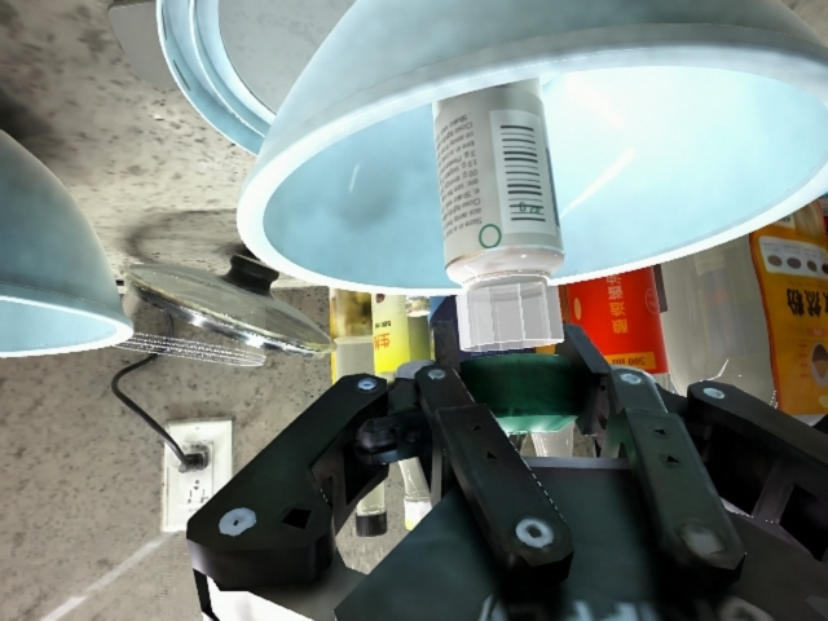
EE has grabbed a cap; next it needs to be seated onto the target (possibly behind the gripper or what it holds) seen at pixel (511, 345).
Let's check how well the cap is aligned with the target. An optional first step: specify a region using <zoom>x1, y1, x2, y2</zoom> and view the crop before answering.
<zoom>390, 280, 600, 490</zoom>
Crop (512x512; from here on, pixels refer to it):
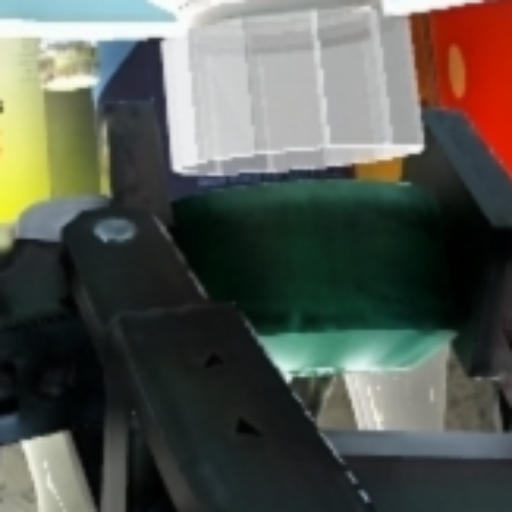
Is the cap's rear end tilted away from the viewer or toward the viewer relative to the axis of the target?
Toward
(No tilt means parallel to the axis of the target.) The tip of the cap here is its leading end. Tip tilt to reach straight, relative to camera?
8.0° toward the camera.
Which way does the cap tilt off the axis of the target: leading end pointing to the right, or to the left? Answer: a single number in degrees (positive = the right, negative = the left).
-0.4
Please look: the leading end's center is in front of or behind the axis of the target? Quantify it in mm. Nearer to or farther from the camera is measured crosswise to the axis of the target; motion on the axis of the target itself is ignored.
Hard to tell from this view: probably between 6.0 mm in front and 16.0 mm behind. A closer look or another angle would help.
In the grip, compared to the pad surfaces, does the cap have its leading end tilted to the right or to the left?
Left
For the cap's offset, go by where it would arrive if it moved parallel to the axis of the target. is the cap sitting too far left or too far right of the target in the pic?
too far left
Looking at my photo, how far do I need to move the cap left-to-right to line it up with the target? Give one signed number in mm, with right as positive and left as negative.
+1.9 mm
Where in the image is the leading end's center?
[287, 204]
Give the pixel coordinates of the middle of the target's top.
[296, 160]
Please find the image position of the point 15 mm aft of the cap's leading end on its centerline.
[299, 313]
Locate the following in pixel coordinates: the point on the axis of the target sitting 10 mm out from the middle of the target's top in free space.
[304, 233]
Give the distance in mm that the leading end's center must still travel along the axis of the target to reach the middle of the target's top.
5.9 mm
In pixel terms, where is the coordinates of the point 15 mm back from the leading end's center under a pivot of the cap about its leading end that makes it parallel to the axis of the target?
[298, 313]
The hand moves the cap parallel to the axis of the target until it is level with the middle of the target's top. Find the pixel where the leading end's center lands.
[282, 162]
